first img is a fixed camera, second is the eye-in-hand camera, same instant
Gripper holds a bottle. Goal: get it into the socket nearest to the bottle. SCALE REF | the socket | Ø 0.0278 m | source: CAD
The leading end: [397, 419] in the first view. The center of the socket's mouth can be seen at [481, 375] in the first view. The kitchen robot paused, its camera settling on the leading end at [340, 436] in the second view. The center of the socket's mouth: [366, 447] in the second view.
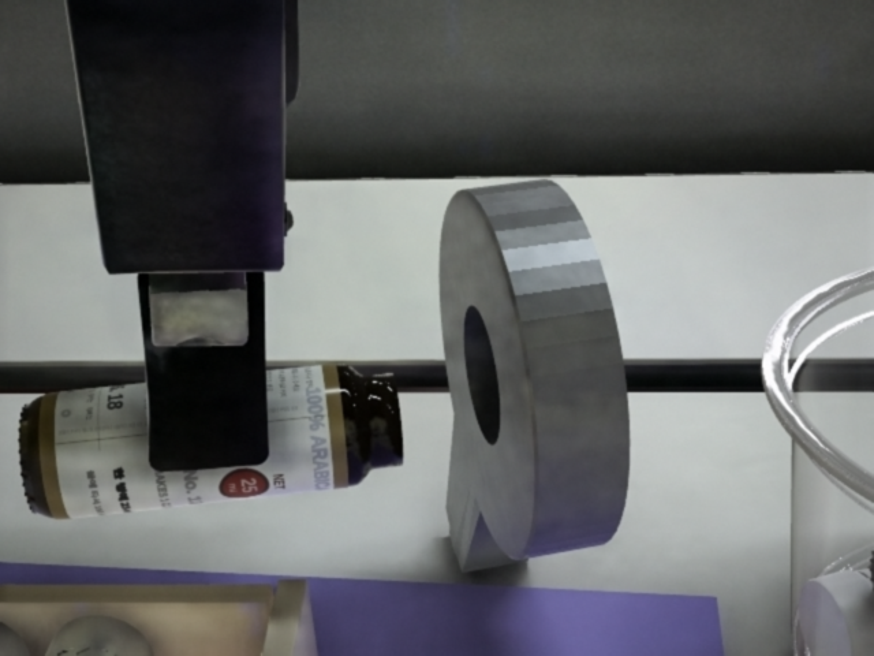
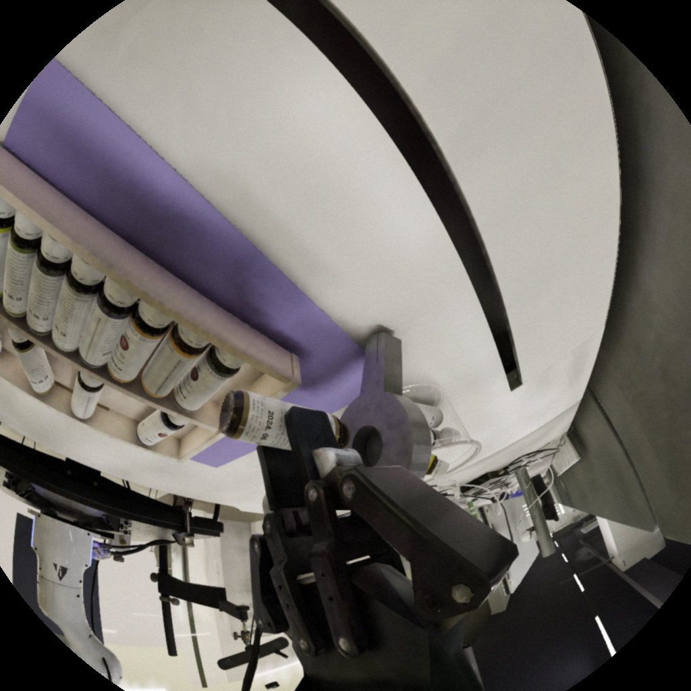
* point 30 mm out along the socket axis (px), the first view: [331, 398]
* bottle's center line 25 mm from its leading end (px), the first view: [269, 433]
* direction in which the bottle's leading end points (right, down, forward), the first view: [0.99, -0.10, 0.12]
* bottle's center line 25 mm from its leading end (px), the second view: [305, 430]
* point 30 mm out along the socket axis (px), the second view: [325, 442]
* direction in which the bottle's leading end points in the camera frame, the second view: [0.74, 0.33, 0.58]
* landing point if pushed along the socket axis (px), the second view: [362, 439]
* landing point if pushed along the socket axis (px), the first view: [483, 405]
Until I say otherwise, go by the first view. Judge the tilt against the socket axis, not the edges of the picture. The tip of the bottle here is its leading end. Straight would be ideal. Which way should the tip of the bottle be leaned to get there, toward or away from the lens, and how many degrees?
Away from the lens, 3°
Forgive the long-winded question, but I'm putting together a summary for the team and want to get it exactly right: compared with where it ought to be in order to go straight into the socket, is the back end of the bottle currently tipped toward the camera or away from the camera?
Away
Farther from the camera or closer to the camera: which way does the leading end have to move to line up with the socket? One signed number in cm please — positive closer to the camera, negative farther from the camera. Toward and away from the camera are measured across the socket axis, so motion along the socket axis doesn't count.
+0.19
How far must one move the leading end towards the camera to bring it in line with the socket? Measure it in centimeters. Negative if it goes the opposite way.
+0.19
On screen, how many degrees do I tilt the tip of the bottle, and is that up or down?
3°, up
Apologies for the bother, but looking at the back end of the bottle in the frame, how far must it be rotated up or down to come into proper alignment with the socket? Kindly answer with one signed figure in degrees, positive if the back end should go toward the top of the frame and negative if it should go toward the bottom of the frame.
-3°
